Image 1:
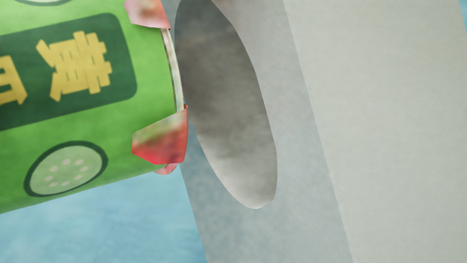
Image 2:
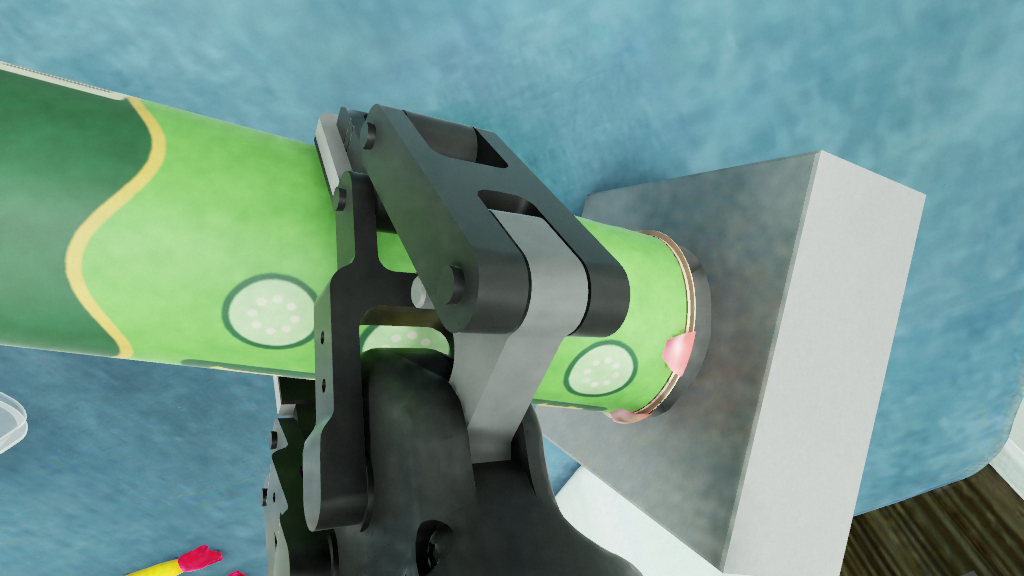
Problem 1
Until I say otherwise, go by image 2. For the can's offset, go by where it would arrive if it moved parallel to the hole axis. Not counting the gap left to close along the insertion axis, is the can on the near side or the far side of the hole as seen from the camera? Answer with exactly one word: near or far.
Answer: near
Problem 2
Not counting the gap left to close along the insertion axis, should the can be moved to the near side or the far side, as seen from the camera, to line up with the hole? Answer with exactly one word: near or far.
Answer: far
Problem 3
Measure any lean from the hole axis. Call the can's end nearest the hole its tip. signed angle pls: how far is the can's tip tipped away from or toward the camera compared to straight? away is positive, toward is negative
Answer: +3°
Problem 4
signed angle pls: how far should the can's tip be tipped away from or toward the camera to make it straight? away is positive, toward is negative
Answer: -3°
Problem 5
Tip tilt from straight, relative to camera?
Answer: 3° away from the camera.
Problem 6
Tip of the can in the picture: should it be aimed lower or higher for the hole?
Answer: lower
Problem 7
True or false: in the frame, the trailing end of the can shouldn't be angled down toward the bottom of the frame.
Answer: True
